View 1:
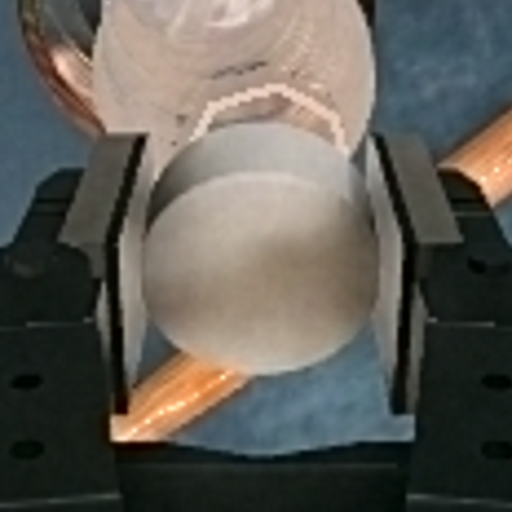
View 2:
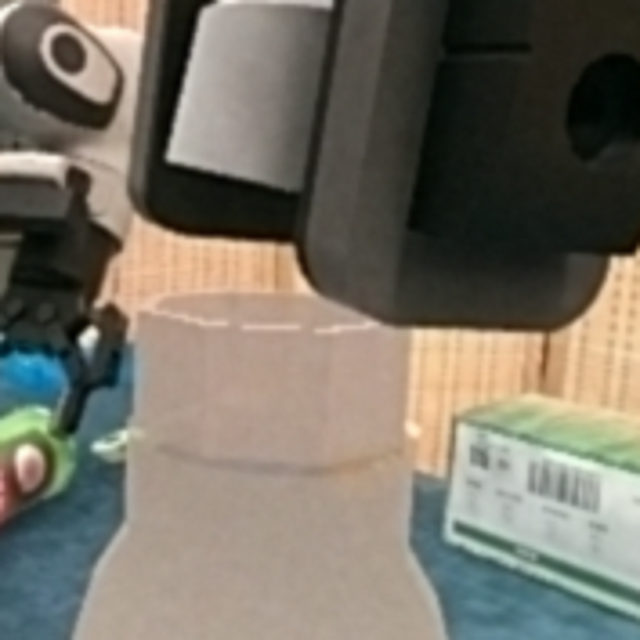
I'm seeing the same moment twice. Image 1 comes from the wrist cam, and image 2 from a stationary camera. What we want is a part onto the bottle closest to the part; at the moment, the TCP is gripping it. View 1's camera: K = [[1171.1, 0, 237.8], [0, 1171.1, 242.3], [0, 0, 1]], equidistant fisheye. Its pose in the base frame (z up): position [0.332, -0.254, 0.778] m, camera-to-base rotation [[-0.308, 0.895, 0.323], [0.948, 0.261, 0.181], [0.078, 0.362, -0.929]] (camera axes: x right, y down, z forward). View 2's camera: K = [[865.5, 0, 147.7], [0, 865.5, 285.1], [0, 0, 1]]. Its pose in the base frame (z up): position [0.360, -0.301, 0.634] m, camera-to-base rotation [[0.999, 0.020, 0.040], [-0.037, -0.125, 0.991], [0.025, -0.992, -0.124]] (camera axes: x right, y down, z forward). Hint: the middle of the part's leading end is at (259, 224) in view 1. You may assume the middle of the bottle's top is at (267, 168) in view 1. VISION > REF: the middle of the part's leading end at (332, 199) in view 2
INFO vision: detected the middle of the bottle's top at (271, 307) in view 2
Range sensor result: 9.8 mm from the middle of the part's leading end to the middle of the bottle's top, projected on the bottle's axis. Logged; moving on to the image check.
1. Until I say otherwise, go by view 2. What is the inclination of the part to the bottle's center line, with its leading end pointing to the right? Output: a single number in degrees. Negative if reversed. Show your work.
Leading end at (332, 199)
10 mm back along its center line: (362, 88)
If it were straight, that would be at (338, 85)
The difference has a component of 24.0 px to the right
At about 11.69 px/mm, that's 24.0 / 11.69 = 2.1 mm
Its tail end leans asin(2.1 / 10) = 12° that way, so its leading end points to the left
=> -12

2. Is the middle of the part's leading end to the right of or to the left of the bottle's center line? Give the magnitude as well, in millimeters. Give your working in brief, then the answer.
Leading end at (332, 199), bottle at (271, 307)
Gap along the axis ≈ 9.8 mm
Pushed straight on, it lands at (327, 308)
Its miss has a component of 55.8 px to the right
Scale that way ≈ 11.2 px/mm
Offset = 55.8 / 11.2 = 5.0 mm
=> 5.0 mm right
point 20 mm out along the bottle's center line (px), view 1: (283, 217)
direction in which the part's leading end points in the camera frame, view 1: [0.01, -0.53, 0.85]
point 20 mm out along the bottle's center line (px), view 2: (280, 82)
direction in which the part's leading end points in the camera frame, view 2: [-0.23, 0.96, 0.14]
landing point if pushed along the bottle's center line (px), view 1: (253, 200)

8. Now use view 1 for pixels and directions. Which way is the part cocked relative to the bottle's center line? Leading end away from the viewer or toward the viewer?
toward

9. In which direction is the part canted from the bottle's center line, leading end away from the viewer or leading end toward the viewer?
toward
